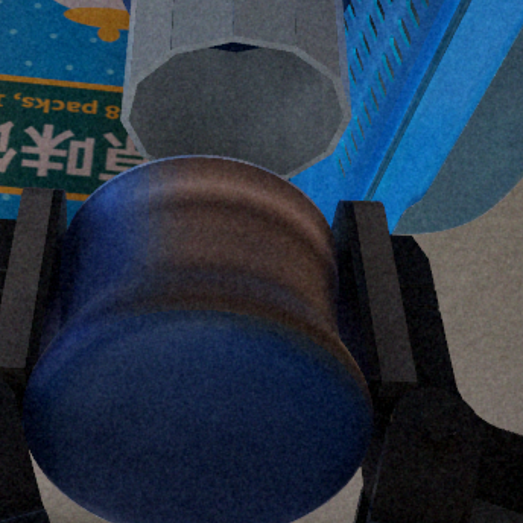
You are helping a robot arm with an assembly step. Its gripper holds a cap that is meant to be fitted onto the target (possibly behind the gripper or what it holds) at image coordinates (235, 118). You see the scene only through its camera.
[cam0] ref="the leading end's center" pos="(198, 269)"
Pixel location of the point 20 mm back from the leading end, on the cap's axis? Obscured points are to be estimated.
(197, 353)
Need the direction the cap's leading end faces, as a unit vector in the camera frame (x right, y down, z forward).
[0.04, -0.60, 0.80]
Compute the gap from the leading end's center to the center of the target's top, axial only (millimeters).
26
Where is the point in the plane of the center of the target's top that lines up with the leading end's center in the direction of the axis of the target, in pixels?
(202, 151)
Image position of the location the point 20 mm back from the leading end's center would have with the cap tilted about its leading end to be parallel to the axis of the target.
(195, 376)
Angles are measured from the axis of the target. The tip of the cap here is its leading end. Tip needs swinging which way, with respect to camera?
Toward the camera.
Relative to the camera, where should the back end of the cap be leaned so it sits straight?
Away from the camera
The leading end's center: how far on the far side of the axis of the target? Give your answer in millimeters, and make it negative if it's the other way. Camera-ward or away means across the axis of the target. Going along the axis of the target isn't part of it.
+9
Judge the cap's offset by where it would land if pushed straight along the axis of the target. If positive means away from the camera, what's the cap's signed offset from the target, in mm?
+9 mm
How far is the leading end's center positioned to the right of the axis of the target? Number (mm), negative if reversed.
-6
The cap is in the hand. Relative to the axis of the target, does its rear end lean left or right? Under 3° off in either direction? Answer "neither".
neither
